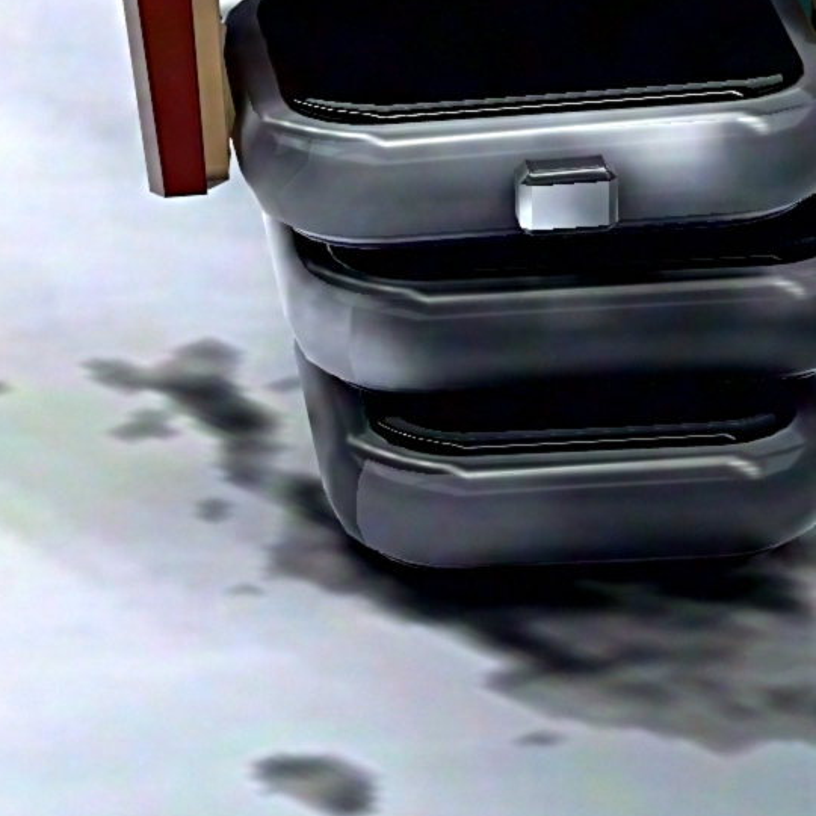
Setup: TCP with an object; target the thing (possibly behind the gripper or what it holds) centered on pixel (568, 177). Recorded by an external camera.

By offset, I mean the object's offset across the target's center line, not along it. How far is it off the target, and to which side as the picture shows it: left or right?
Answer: 3.3 mm to the left
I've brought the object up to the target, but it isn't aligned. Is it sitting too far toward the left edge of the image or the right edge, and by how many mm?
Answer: The left edge, 3.3 mm
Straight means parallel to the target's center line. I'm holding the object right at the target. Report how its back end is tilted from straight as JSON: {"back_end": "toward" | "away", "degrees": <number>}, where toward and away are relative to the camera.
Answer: {"back_end": "away", "degrees": 2}
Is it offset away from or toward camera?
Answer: Toward
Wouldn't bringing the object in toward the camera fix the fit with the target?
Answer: No
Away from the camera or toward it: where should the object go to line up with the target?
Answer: Away from it
